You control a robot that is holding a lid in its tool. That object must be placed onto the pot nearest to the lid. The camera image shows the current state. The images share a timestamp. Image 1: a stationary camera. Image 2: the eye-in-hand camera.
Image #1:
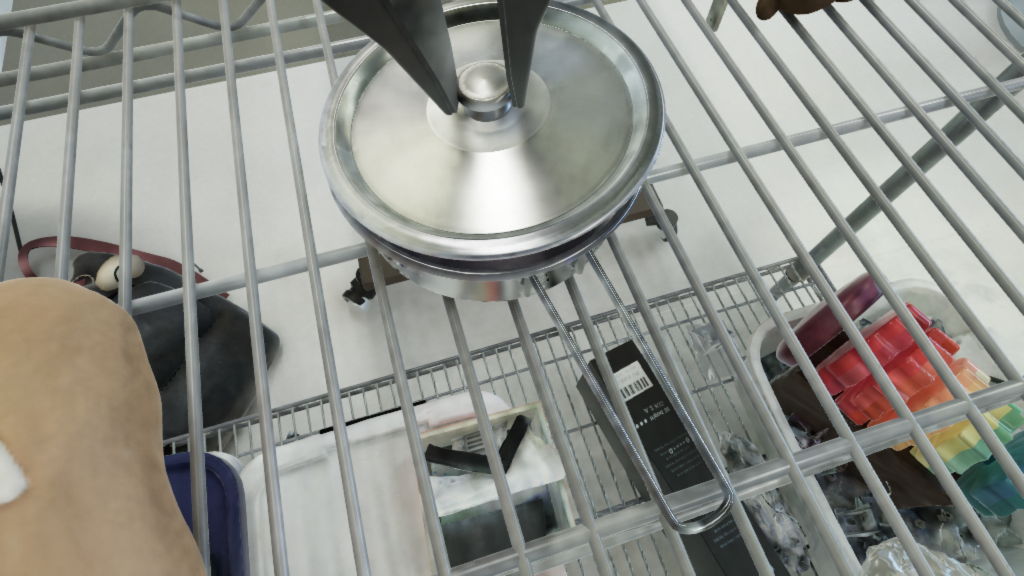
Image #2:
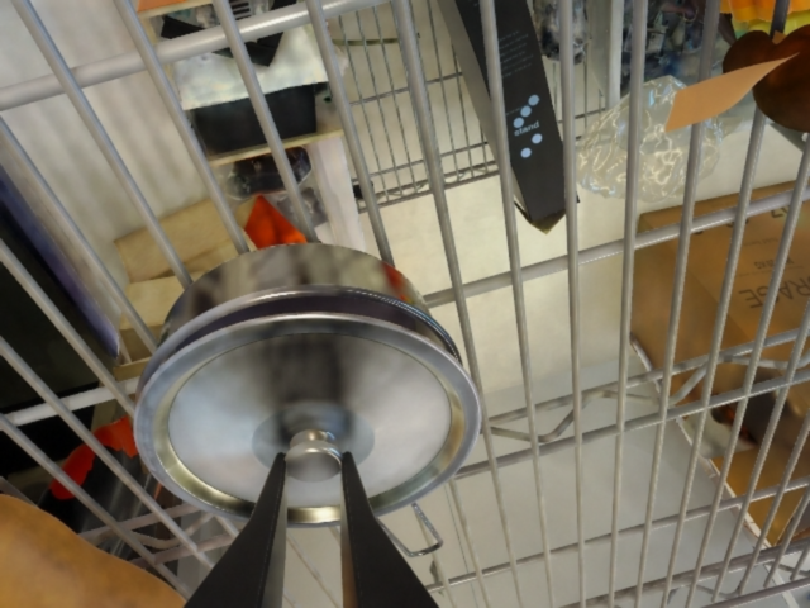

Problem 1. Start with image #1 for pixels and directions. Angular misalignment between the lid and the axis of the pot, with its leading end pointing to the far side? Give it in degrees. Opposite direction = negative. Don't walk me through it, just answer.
0
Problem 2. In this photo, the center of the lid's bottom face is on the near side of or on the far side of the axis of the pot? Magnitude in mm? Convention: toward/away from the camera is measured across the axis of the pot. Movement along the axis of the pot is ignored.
far side, 0.3 mm
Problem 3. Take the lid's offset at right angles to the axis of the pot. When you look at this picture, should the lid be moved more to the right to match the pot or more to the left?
left
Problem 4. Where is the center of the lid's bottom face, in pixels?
(489, 116)
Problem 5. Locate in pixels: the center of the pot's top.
(487, 134)
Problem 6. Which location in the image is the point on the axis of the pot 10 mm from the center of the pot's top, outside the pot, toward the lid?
(485, 109)
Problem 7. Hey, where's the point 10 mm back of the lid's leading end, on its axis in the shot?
(485, 90)
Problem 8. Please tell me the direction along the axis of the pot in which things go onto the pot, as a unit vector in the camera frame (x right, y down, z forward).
[-0.01, 0.44, 0.90]
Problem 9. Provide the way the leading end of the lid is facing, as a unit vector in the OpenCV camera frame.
[0.08, 0.44, 0.89]
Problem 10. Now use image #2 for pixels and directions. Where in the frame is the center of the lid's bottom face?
(313, 429)
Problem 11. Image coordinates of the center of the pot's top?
(307, 412)
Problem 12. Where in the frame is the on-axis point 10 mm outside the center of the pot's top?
(311, 439)
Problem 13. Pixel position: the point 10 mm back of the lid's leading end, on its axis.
(314, 458)
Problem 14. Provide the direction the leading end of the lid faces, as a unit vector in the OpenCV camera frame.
[-0.11, -0.67, 0.74]
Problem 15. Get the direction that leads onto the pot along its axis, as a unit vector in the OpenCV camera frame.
[-0.19, -0.67, 0.72]
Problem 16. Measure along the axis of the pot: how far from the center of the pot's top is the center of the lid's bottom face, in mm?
7.0 mm
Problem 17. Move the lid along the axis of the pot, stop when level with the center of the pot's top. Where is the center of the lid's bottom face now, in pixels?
(311, 411)
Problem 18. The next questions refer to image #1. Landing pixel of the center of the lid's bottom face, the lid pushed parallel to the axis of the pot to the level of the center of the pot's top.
(490, 133)
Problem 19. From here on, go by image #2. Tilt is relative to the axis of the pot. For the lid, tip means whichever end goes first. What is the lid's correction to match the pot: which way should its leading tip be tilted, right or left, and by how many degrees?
Left, 5 degrees
